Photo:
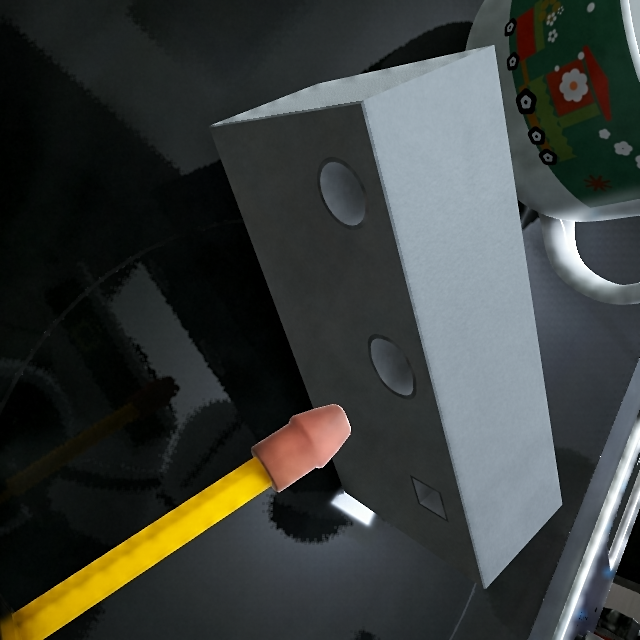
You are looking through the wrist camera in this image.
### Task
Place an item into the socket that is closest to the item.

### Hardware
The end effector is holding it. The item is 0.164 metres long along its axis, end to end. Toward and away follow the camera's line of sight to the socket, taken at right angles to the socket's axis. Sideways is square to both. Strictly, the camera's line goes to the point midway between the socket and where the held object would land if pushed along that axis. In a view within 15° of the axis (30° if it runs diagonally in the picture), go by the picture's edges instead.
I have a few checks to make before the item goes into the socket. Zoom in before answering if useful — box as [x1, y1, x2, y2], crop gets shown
[180, 220, 550, 590]
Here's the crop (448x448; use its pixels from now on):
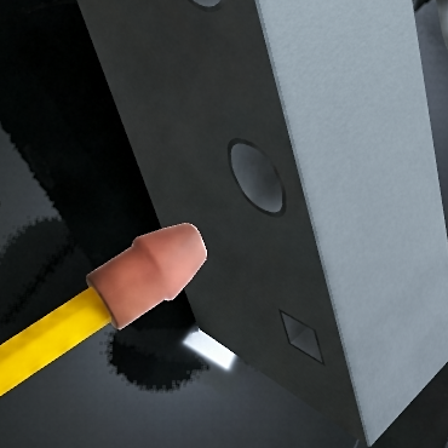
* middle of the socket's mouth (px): [256, 178]
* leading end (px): [198, 239]
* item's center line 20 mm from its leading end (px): [112, 296]
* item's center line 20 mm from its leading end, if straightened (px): [118, 300]
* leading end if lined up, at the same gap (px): [185, 230]
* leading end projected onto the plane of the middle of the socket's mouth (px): [269, 185]
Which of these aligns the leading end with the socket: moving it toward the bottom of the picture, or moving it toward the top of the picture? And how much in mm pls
up, 2.9 mm
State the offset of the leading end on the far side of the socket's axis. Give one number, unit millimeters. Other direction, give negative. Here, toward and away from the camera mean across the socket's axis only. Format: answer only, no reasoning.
-2.7
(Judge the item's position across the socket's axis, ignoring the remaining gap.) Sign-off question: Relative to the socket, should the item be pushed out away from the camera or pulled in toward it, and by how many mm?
Out away from the camera, 2.7 mm
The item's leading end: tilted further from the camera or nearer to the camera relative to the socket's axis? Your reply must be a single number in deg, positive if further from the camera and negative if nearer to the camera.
-8
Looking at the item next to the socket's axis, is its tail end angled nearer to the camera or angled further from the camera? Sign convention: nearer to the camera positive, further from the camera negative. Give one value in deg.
-8
